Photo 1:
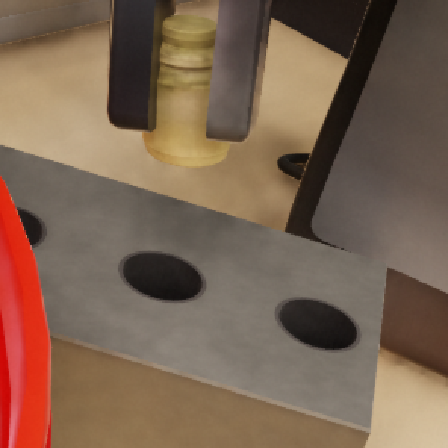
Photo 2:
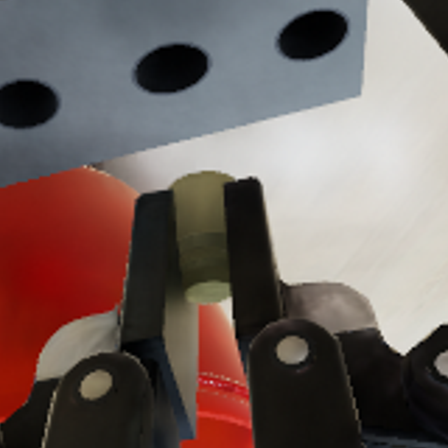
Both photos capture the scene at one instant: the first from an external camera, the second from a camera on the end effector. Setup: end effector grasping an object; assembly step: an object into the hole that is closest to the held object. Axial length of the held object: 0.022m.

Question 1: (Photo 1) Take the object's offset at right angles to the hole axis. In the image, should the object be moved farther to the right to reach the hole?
Yes
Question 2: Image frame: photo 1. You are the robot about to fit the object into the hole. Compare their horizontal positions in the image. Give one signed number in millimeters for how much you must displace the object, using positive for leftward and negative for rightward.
-1 mm
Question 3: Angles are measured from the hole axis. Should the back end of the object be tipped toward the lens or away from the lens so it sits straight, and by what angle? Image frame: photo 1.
Toward the lens, 3°
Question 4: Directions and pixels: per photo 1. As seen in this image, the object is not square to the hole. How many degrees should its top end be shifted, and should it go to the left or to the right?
10 degrees, to the right
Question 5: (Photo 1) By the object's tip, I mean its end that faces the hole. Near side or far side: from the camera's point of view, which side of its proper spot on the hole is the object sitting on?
Near side
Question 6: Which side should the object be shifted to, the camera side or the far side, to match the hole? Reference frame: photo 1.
The far side, 3 mm.
